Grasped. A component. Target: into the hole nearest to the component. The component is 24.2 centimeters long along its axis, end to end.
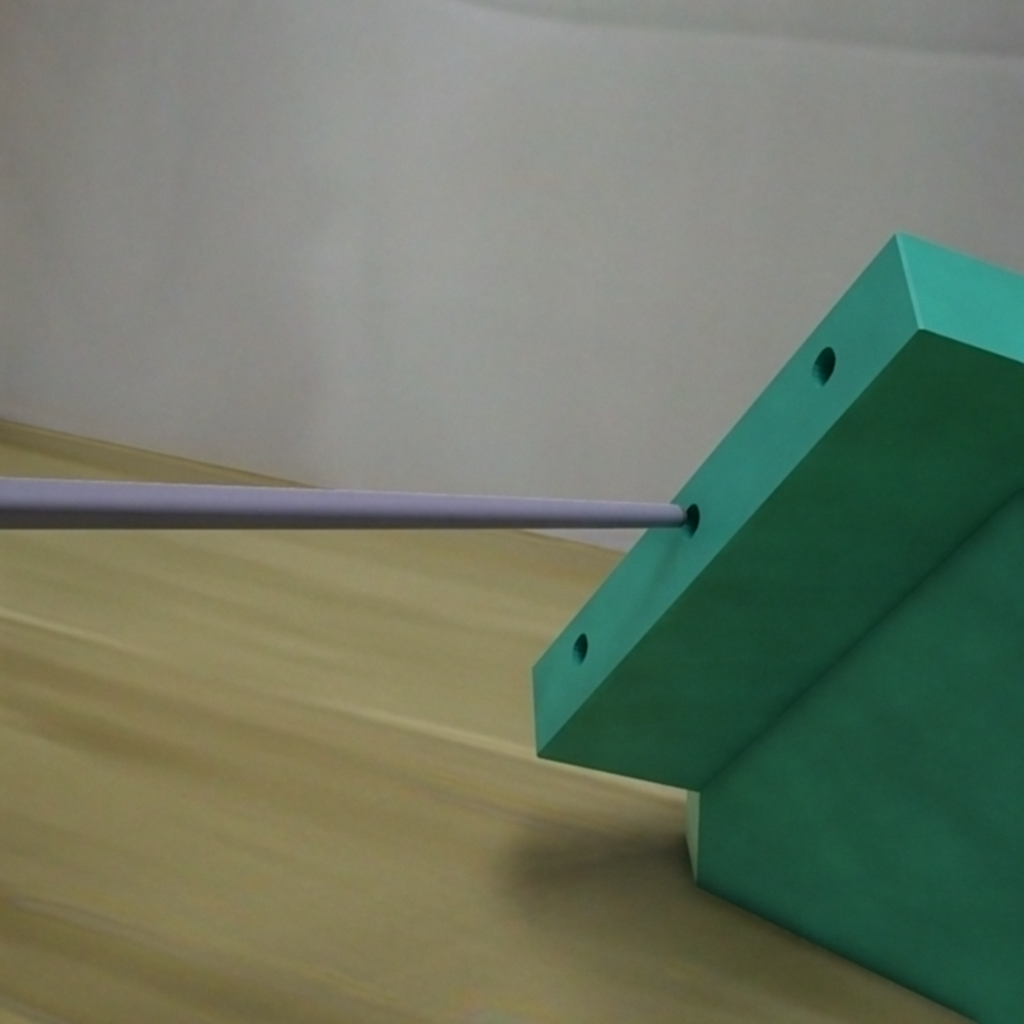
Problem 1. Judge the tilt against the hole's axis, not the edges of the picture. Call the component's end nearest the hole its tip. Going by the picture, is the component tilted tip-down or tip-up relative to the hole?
tip-up
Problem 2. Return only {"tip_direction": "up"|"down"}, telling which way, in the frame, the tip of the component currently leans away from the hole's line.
{"tip_direction": "up"}
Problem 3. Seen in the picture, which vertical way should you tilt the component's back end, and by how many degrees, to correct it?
Up, 10°
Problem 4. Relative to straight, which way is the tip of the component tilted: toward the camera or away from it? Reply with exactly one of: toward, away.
away
